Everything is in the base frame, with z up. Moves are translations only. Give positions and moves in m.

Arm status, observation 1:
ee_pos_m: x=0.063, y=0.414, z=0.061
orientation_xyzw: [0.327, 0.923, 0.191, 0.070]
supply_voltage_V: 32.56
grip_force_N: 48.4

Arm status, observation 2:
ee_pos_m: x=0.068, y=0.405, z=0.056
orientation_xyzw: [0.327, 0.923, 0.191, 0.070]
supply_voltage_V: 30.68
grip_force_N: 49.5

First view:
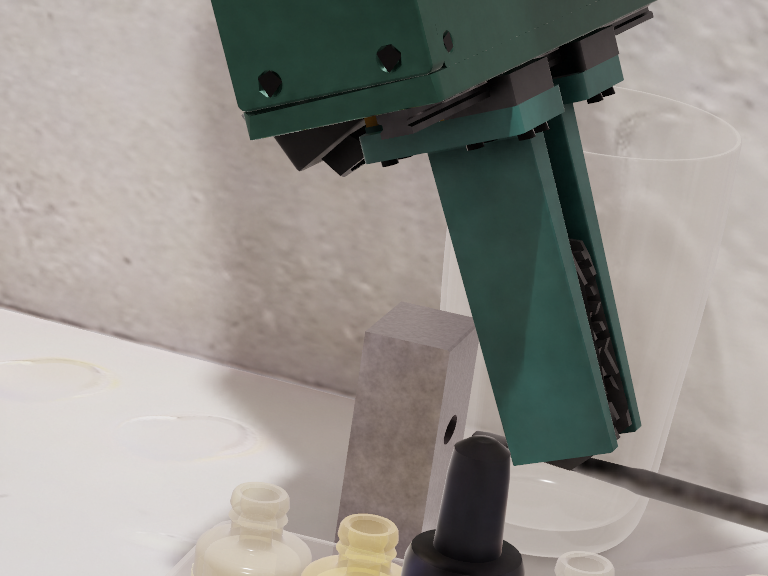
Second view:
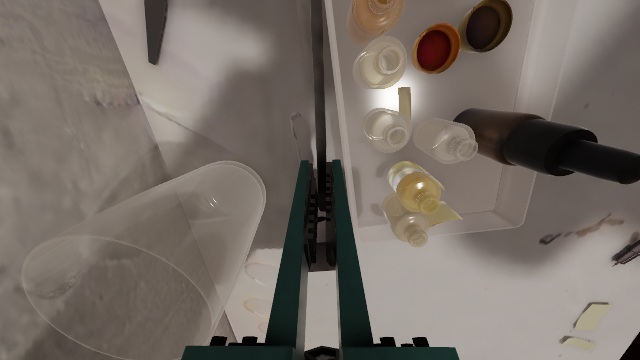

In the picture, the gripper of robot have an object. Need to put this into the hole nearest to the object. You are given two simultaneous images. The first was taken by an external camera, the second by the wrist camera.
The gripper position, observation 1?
x=0.063, y=0.414, z=0.061
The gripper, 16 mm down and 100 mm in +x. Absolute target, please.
x=0.168, y=0.405, z=0.040
